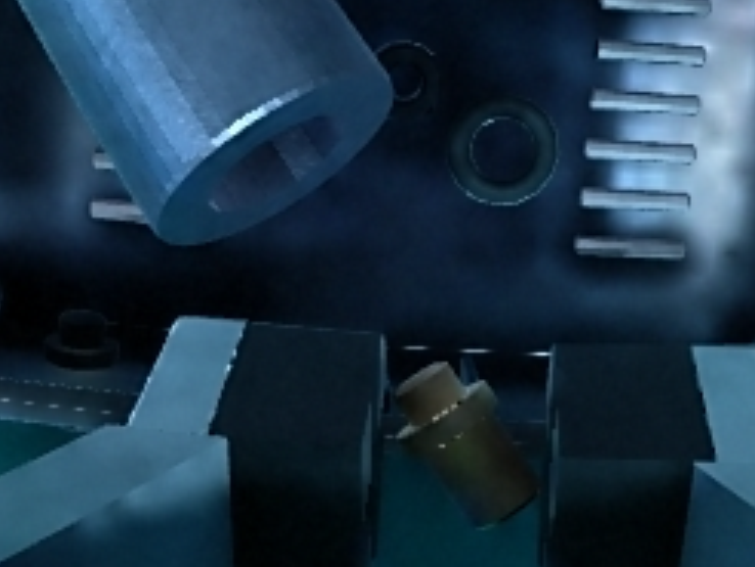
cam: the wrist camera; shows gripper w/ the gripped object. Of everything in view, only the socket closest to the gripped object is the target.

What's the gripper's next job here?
Swing the gripped object's tail end 13.5° towards the camera, pivoting on its leading end. Shift the gripped object 2 mm away from the camera. Then slide it straight in.

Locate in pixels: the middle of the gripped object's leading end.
(416,375)

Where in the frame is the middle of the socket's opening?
(278,164)

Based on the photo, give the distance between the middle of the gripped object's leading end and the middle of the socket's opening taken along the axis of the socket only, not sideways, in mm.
20

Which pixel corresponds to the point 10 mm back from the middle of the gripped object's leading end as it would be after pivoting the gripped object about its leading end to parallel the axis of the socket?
(497,487)

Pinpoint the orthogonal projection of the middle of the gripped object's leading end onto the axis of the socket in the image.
(422,375)

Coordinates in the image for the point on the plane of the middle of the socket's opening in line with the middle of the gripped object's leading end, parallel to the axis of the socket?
(270,161)
